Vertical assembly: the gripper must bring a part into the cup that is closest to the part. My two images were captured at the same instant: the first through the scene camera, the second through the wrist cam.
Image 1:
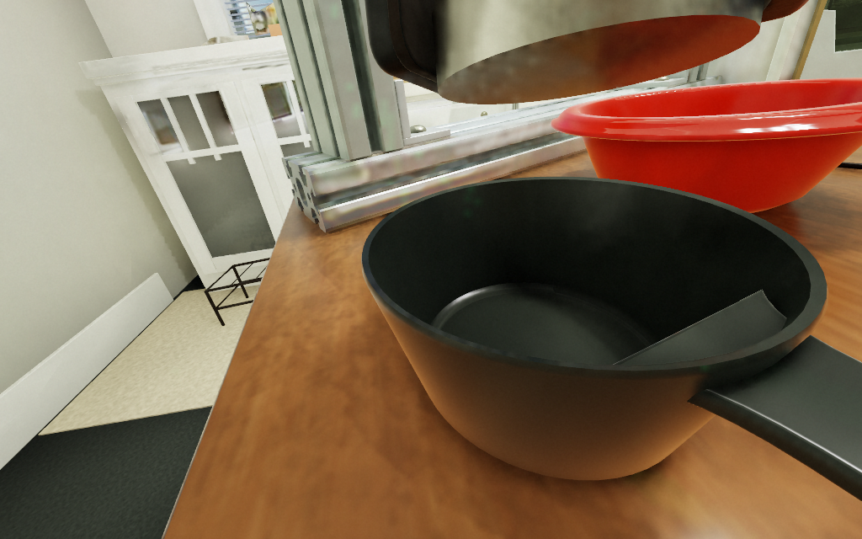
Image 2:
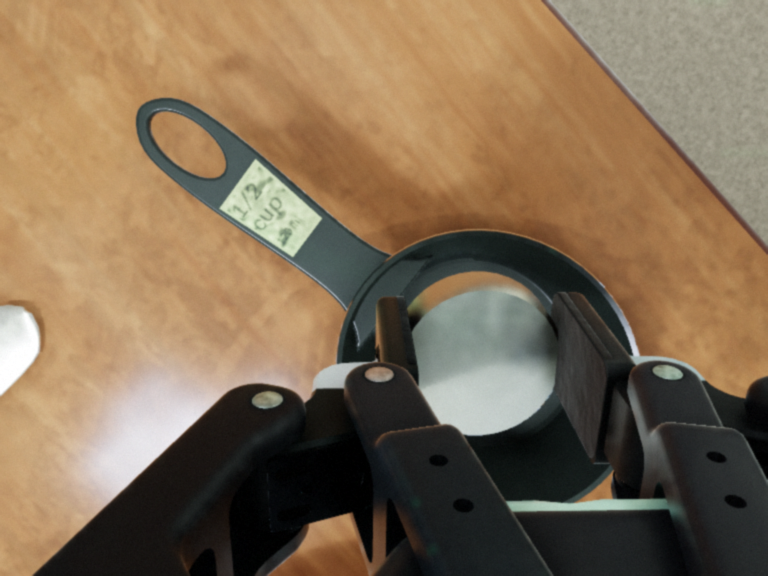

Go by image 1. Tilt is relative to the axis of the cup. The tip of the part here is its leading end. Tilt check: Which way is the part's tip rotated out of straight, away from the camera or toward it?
The tip is rotated 12° toward the camera.
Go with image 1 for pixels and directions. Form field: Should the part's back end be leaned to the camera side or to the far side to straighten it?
The back end should be leaned 12° to the camera side.
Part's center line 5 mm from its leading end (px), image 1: x=573, y=34
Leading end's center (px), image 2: x=473, y=346
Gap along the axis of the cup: 30 mm
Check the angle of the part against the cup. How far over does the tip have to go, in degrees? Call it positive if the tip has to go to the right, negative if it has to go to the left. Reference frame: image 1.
-2°
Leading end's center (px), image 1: x=572, y=75
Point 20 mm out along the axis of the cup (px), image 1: x=544, y=135
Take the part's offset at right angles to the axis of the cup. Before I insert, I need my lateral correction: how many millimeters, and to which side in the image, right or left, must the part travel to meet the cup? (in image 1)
4 mm, left
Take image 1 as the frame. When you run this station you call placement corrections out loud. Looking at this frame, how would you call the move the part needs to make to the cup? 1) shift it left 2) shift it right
1
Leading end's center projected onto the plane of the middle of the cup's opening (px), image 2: x=464, y=323
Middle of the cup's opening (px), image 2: x=489, y=379
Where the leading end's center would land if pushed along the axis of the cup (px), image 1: x=559, y=265
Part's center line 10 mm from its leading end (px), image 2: x=480, y=364
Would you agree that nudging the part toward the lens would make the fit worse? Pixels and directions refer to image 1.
Yes
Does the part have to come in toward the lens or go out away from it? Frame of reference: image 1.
out
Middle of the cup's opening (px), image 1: x=540, y=227
